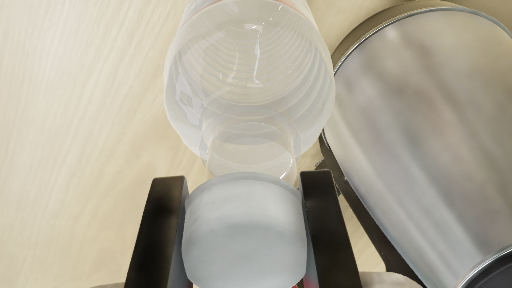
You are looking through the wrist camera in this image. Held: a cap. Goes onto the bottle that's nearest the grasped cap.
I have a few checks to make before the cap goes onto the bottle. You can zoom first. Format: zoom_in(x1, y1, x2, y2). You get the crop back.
zoom_in(130, 18, 400, 288)
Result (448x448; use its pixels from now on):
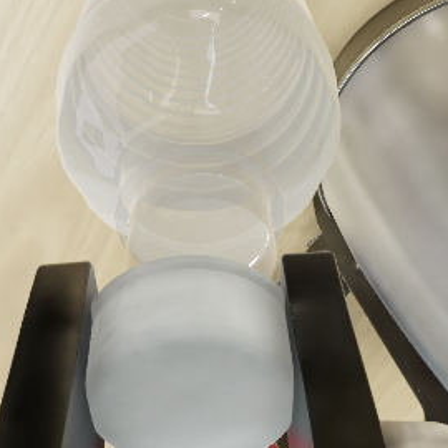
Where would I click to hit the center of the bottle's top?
(200, 232)
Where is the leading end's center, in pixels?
(192, 334)
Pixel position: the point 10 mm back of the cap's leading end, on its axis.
(192, 394)
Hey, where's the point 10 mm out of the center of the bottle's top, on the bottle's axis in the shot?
(201, 270)
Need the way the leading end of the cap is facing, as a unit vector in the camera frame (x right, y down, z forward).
[-0.03, -0.60, 0.80]
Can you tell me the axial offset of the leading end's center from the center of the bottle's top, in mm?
28.2 mm
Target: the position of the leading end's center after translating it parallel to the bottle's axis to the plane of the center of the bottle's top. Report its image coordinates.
(191, 213)
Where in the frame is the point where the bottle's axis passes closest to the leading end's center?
(203, 356)
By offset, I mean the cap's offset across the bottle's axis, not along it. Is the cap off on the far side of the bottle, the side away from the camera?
No
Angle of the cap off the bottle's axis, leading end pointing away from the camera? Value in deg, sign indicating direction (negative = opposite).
-1
